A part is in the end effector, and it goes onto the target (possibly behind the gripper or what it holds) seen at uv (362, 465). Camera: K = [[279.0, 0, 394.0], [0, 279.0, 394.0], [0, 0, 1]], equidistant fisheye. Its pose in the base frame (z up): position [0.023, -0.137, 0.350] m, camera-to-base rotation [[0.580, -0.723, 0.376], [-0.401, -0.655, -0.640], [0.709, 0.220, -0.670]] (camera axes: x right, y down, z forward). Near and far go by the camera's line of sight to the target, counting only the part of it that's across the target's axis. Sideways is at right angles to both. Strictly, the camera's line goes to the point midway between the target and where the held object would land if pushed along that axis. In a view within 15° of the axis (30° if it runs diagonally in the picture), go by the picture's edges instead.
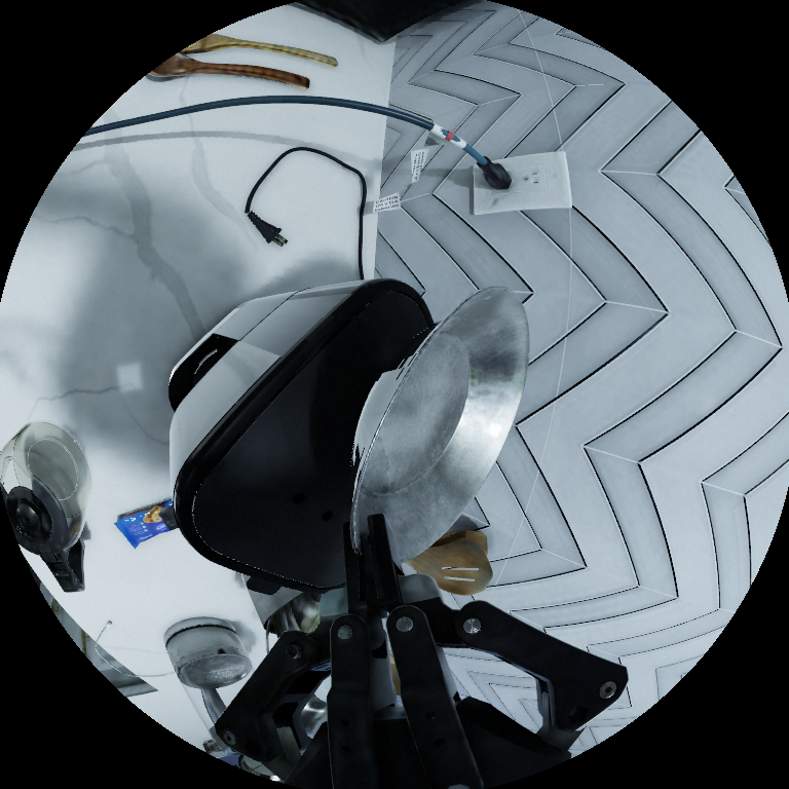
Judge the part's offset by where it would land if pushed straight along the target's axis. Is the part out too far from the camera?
Yes

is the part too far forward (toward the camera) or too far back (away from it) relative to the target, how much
too far back, 5.3 mm

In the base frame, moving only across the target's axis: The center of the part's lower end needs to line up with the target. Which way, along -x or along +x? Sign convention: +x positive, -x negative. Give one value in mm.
-33.7

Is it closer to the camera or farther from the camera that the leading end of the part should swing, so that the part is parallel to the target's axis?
farther

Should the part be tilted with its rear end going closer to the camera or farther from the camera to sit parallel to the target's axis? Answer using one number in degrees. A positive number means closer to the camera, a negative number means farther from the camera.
8

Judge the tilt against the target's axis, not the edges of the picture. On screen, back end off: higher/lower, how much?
Lower, 4°

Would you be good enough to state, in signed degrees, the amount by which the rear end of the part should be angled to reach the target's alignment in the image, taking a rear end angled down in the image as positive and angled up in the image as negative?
-4°

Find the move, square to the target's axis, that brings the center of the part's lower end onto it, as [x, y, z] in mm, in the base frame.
[-33.7, -5.4, 0.0]

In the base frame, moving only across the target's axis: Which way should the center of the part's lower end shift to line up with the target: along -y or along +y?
-y
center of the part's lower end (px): x=419, y=417
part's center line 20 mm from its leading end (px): x=454, y=433
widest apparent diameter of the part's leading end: 180 px
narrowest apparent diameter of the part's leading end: 92 px
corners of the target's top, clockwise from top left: x=400, y=261, x=467, y=423, x=341, y=597, x=152, y=529
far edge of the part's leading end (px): x=447, y=437
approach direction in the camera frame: [-0.71, -0.22, 0.67]
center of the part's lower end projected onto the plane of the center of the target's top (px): x=396, y=409
